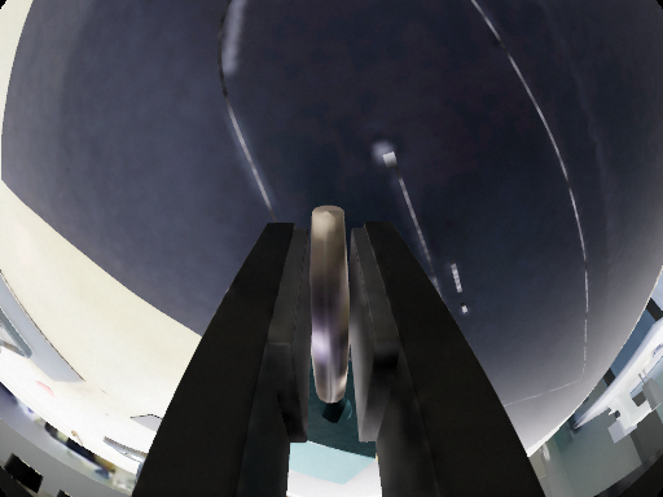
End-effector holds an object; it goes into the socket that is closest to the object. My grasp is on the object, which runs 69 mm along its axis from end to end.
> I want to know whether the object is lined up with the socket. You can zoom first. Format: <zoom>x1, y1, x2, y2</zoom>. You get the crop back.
<zoom>270, 310, 420, 460</zoom>
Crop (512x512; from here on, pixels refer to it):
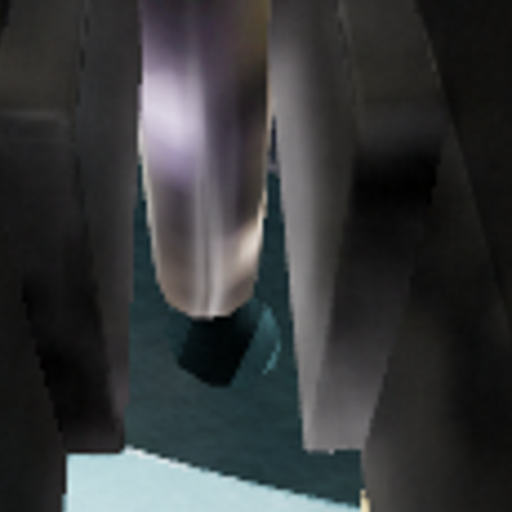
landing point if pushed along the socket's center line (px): (192, 319)
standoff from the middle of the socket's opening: 11 mm
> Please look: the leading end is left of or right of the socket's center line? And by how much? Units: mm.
left, 4 mm
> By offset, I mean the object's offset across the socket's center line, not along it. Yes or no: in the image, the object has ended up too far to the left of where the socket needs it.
Yes
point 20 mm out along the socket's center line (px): (258, 253)
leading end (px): (207, 275)
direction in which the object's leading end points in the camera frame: [0.01, 0.85, 0.53]
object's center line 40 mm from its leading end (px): (202, 16)
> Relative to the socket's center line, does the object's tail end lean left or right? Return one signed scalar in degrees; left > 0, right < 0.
9
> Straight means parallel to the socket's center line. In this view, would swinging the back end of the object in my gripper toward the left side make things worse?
Yes
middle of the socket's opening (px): (224, 335)
